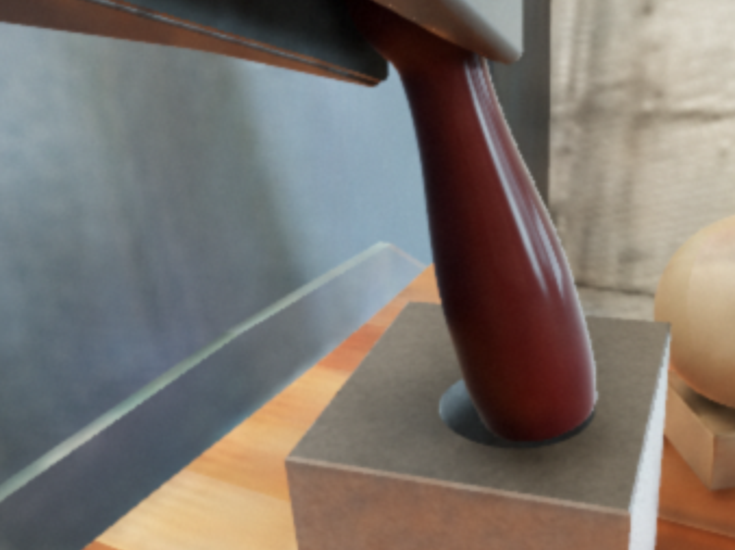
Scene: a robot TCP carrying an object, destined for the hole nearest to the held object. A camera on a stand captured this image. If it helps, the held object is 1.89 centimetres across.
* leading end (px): (539, 410)
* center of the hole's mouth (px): (516, 405)
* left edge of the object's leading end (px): (483, 420)
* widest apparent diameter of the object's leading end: 117 px
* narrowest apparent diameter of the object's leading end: 63 px
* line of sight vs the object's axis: 57 degrees
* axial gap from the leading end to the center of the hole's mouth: 3.6 mm
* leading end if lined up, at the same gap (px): (515, 385)
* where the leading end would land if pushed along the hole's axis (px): (539, 430)
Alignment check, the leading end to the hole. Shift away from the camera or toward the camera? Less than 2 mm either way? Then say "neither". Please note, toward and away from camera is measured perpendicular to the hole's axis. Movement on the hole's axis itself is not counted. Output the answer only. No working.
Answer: away
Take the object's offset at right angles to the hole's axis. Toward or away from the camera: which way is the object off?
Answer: Toward the camera
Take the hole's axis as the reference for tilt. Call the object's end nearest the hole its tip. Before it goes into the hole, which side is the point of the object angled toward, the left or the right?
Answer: It's angled toward the right.
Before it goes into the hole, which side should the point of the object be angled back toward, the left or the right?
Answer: It should be angled back toward the left.
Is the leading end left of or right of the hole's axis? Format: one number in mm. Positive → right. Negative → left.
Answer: 3.6
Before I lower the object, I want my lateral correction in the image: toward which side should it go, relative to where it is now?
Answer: The left.
